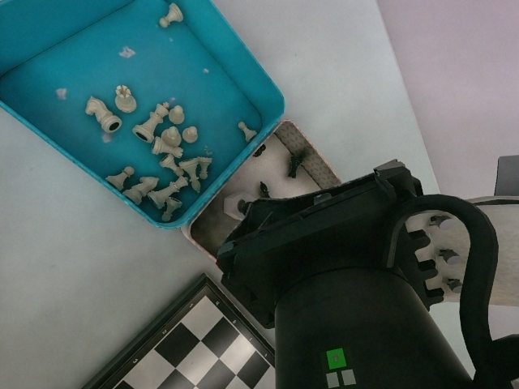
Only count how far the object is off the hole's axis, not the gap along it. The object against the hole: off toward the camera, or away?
toward the camera
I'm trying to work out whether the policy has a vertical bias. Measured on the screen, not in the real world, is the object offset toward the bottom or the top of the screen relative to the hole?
Bottom
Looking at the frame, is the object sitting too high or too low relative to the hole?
Too low
